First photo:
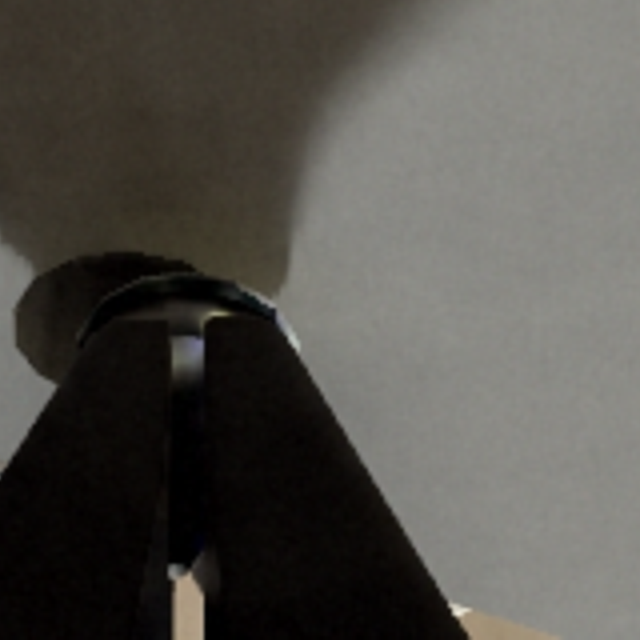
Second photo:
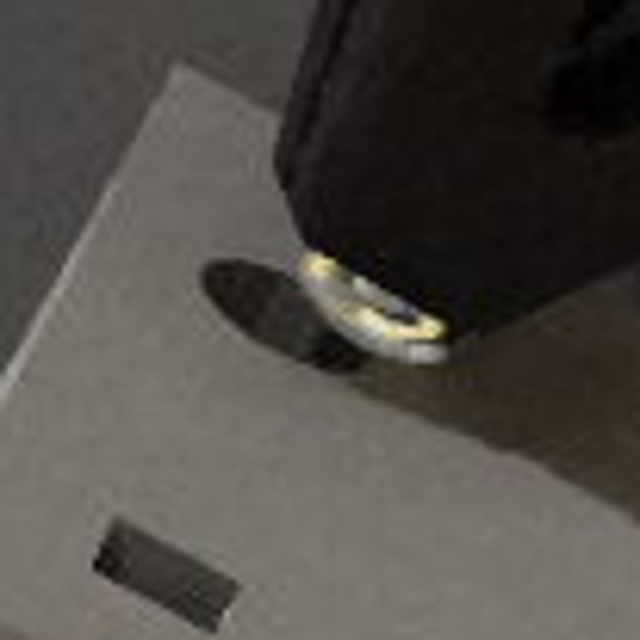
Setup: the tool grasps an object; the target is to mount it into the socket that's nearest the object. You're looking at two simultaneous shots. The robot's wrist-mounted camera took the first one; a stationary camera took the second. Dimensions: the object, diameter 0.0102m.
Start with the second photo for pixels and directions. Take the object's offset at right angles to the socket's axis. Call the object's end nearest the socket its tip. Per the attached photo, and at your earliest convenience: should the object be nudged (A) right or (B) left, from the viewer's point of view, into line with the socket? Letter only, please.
B
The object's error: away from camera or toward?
Toward the camera.
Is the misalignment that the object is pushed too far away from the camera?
No
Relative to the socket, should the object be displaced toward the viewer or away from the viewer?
Away from the viewer
